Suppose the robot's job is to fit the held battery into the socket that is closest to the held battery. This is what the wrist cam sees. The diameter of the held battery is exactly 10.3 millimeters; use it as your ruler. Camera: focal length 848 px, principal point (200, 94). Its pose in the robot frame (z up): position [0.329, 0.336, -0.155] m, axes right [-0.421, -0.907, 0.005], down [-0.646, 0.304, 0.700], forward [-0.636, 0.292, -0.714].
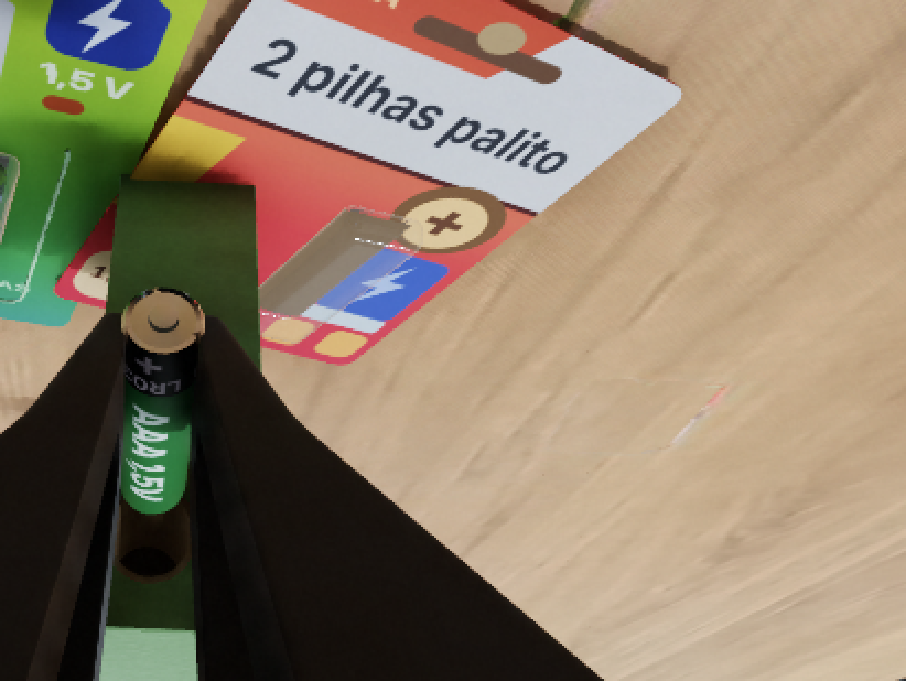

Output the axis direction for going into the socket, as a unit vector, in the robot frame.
[-0.87, 0.49, 0.00]
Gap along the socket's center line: 2.5 mm
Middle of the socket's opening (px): (150, 531)
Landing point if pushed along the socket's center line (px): (152, 488)
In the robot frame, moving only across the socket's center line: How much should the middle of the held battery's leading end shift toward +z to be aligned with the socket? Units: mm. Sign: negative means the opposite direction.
6.4
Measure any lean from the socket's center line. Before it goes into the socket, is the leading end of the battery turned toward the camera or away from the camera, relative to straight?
toward
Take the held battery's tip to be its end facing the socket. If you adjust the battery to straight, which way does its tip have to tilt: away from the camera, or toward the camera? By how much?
Away from the camera, 4 degrees
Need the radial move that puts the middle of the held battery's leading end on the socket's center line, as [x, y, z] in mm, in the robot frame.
[0.0, 0.0, 6.4]
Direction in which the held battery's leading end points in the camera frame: [-0.07, 0.76, 0.65]
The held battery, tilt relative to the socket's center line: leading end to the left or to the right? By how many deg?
Right, 1°
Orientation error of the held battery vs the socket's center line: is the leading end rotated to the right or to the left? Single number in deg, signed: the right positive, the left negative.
1
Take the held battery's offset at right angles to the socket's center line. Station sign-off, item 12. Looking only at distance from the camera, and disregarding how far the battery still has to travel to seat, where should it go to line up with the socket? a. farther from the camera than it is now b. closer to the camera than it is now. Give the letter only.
b
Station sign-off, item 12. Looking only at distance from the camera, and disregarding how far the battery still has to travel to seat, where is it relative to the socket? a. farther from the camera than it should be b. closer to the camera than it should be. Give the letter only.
a
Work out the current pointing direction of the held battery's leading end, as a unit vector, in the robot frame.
[-0.87, 0.48, 0.07]
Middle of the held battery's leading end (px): (152, 482)
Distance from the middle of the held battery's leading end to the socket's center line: 6.4 mm
